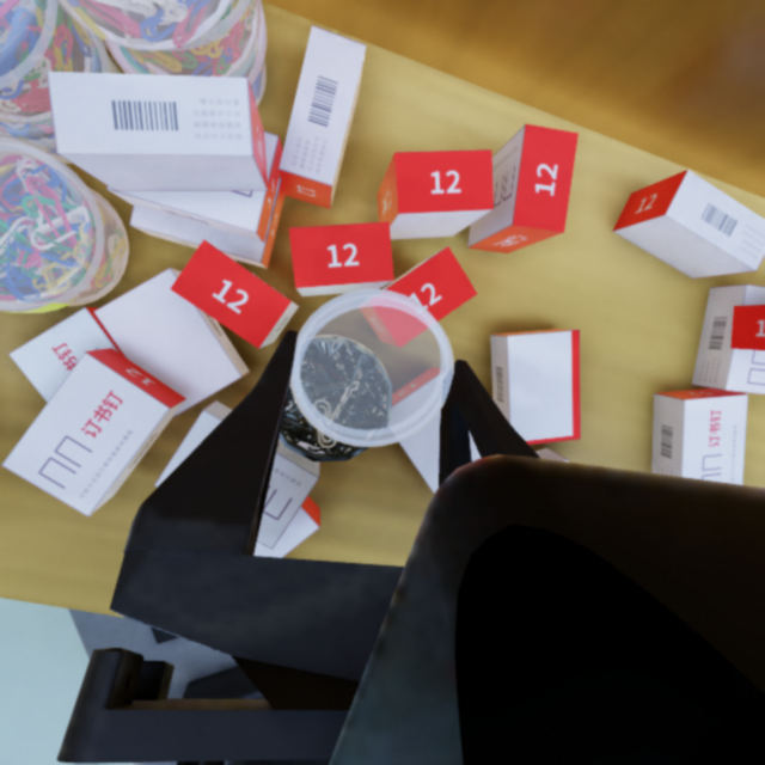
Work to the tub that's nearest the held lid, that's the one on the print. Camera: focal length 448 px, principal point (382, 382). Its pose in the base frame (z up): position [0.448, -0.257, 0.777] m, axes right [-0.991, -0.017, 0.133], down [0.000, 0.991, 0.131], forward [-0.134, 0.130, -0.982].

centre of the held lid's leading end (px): (371, 367)
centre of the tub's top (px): (330, 401)
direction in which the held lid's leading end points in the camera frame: [-0.13, -0.40, 0.91]
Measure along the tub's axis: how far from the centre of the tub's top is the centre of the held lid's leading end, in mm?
Can't tell exactly when looking along the axis: about 2 to 20 mm. A side view would settle it.
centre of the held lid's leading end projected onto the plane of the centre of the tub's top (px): (367, 363)
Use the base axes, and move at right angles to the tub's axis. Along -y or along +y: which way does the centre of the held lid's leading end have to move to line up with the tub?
+y
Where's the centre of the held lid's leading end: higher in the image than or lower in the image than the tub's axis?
higher
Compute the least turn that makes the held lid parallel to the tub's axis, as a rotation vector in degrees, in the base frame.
[16, 0, 0]
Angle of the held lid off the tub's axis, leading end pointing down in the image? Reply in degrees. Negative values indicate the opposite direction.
-16
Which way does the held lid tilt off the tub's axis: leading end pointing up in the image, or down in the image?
up
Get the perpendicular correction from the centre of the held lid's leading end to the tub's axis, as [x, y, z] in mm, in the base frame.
[14.0, 14.5, 0.0]
